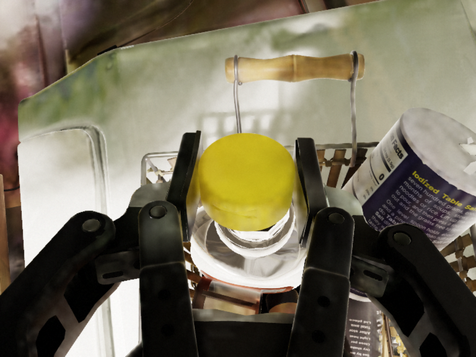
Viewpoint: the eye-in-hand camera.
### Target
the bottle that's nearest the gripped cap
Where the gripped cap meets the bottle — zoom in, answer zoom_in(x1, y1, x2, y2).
zoom_in(140, 100, 320, 280)
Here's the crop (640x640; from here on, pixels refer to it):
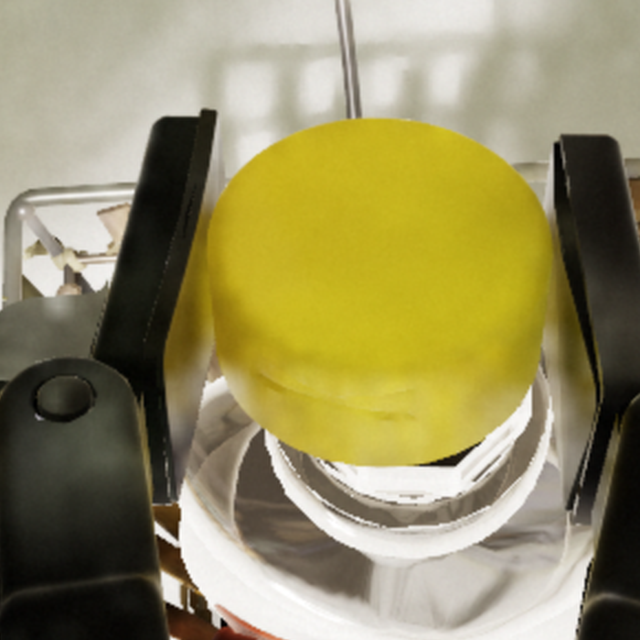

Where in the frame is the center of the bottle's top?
(412, 359)

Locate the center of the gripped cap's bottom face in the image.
(377, 334)

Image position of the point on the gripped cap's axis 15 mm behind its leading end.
(379, 238)

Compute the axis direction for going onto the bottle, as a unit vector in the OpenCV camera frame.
[0.01, 0.28, 0.96]

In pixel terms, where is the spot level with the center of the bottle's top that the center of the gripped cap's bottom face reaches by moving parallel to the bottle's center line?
(377, 358)

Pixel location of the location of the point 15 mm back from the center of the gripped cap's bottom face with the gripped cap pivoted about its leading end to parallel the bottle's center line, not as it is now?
(379, 296)

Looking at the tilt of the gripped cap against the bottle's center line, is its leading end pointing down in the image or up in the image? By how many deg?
Down, 25 degrees
